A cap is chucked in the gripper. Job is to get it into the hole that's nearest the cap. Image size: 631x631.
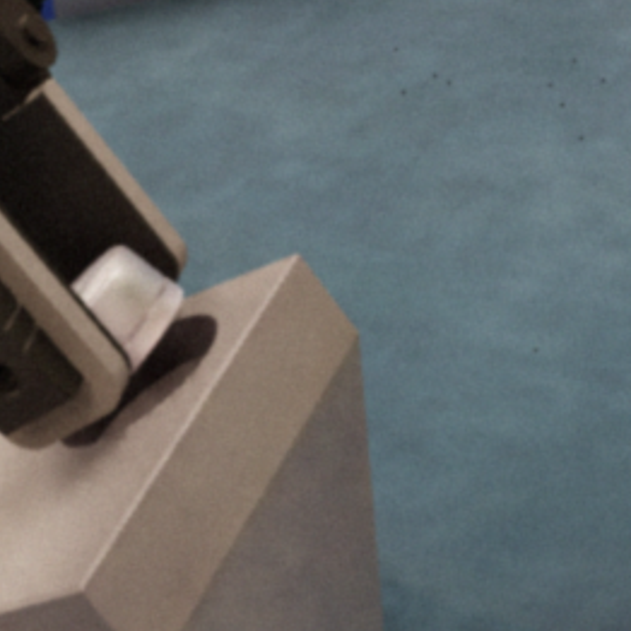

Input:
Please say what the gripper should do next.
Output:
Swing the cap's back end 11° to the right and 8° nearer to the camera, pivoting on its leading end. Then guide it straight in.

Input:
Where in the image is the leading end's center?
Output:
(123, 360)

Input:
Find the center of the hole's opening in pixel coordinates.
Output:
(137, 380)

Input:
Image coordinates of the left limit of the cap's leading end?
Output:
(65, 428)

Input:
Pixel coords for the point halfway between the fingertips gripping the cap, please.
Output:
(85, 323)

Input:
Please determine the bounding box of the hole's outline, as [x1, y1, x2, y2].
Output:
[59, 314, 217, 446]

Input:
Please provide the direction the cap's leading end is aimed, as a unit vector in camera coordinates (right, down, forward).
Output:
[0.76, 0.63, 0.14]

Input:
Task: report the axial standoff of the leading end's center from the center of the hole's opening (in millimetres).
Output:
4.0 mm

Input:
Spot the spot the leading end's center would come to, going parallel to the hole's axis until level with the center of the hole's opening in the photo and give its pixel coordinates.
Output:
(139, 379)
